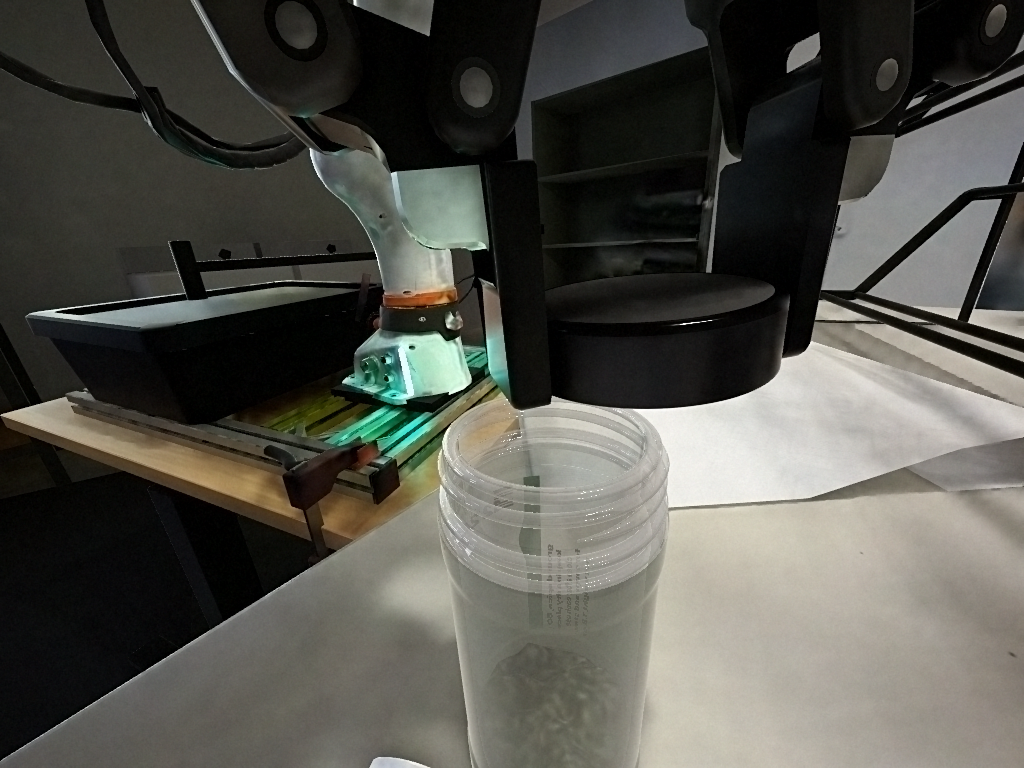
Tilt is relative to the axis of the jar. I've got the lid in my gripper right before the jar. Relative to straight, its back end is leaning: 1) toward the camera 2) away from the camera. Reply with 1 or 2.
1

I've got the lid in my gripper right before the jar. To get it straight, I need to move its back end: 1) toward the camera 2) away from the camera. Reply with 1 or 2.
2

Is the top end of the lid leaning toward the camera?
Yes

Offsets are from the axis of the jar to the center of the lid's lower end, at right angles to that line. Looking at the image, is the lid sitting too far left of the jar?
No

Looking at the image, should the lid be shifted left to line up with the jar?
Yes

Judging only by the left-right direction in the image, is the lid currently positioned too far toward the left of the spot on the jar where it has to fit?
No

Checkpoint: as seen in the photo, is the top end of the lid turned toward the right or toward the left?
left

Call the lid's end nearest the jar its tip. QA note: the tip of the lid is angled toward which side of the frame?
Right

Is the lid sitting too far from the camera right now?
Yes
